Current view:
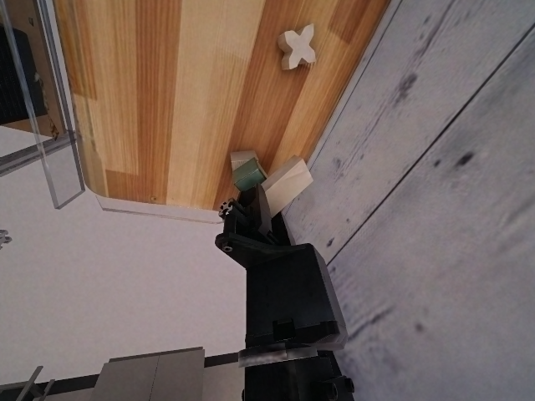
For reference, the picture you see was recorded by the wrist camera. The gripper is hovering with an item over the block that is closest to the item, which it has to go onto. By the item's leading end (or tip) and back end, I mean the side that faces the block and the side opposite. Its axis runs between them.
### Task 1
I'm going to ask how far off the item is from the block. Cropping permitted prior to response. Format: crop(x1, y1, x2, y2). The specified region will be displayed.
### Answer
crop(190, 110, 340, 260)
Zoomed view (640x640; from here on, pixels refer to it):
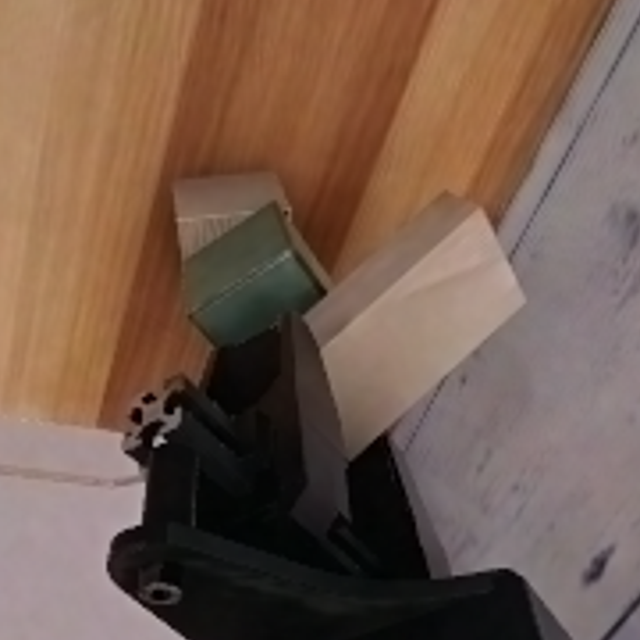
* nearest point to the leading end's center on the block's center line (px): (281, 354)
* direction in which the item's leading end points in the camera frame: [-0.45, -0.46, 0.76]
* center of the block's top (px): (273, 325)
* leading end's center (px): (325, 366)
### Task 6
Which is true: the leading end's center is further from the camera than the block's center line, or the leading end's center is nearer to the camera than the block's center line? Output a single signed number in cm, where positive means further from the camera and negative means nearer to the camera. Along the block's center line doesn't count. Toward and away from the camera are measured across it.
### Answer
0.7
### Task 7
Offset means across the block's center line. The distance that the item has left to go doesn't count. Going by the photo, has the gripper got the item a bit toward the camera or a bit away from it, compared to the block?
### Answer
A bit away from the camera, 7 mm.
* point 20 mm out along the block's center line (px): (287, 373)
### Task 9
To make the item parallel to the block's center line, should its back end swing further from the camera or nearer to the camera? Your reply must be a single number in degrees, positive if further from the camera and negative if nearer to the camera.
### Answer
0.6
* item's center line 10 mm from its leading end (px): (345, 386)
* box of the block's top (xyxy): [183, 243, 357, 397]
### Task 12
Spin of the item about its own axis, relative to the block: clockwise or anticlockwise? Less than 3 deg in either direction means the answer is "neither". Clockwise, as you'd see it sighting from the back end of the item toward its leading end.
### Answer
neither
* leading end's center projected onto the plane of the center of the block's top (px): (314, 337)
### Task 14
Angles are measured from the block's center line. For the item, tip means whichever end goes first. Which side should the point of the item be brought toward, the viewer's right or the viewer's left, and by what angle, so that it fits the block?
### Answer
The viewer's right, 15.6°
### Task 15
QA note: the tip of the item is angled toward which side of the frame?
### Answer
Left
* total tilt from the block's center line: 15.6 deg
